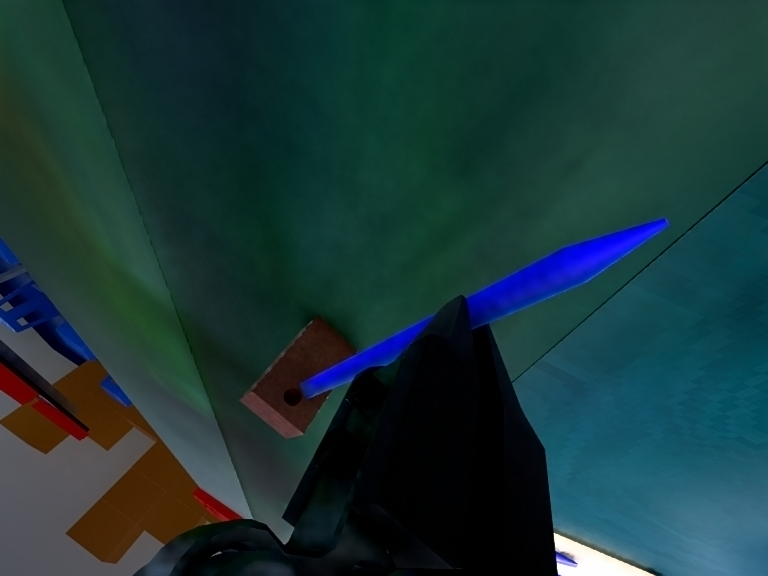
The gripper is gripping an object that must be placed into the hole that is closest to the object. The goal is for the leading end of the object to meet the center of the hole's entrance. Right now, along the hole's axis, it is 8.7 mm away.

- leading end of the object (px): (303, 391)
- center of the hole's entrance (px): (292, 396)
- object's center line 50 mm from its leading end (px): (355, 367)
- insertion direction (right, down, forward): [-0.57, 0.43, 0.70]
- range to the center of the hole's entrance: 17.8 cm
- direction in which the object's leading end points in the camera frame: [-0.59, 0.42, 0.69]
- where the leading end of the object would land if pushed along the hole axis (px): (296, 394)
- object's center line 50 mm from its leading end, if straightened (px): (353, 366)
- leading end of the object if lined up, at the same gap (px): (299, 393)
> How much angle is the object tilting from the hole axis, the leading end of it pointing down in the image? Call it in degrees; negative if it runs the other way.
-1
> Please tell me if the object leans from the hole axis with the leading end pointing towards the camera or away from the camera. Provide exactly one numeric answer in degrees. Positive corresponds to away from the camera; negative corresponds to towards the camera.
-1
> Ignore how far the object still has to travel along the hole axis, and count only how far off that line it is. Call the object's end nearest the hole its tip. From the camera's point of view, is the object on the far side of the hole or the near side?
The far side
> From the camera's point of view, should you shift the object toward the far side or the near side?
The near side
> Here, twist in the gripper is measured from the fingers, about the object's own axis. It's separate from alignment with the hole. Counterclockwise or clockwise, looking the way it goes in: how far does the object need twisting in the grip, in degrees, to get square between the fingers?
counterclockwise, 25 degrees
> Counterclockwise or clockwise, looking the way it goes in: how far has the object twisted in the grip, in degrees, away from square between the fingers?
clockwise, 25 degrees
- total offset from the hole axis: 2.4 mm
